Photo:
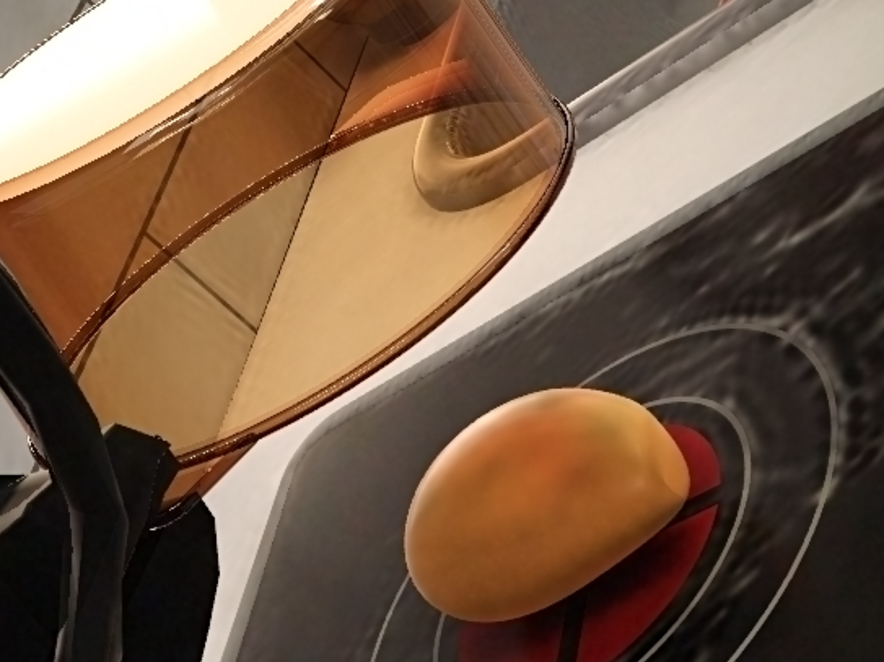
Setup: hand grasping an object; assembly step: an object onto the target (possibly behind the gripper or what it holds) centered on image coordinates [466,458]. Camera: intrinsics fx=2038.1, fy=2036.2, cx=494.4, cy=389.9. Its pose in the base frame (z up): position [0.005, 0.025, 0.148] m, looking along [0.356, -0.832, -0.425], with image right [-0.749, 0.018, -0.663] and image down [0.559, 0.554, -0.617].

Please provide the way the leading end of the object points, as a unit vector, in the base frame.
[0.22, 0.08, -0.97]
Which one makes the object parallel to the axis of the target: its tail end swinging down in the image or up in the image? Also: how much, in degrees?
13° down
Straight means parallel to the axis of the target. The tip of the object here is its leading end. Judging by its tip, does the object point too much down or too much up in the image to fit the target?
down
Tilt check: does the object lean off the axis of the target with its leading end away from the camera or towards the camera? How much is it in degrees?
1° away
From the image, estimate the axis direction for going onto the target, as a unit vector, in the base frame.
[0.00, 0.00, -1.00]
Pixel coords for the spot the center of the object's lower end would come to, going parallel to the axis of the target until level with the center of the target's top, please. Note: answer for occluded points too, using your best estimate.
(484, 444)
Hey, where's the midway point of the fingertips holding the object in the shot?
(105, 495)
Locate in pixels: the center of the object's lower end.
(299, 277)
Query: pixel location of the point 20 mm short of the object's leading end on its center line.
(219, 156)
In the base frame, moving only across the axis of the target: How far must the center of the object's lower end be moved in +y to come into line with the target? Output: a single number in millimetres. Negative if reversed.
0
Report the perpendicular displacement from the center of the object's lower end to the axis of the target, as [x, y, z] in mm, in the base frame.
[3.3, 0.3, 0.0]
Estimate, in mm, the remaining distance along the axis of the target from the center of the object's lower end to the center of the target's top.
37 mm
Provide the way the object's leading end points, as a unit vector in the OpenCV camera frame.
[0.48, 0.76, 0.43]
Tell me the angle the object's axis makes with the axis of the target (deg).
13
